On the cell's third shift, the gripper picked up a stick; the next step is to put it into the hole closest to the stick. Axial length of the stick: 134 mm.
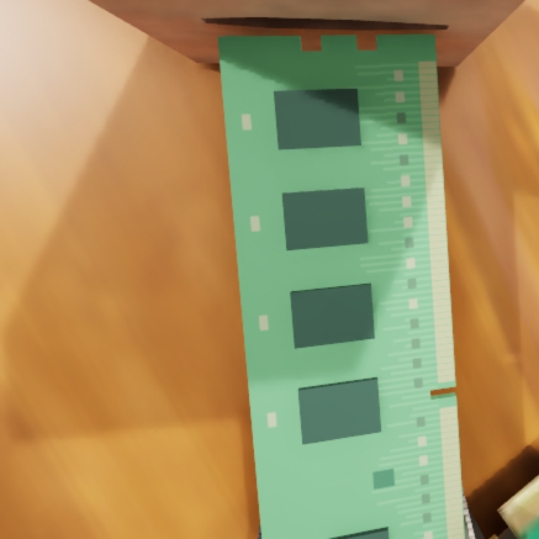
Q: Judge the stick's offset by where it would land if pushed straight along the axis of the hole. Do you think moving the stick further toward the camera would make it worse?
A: No

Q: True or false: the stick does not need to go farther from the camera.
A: True

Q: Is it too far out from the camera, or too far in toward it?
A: Too far out from the camera, 2.0 mm.
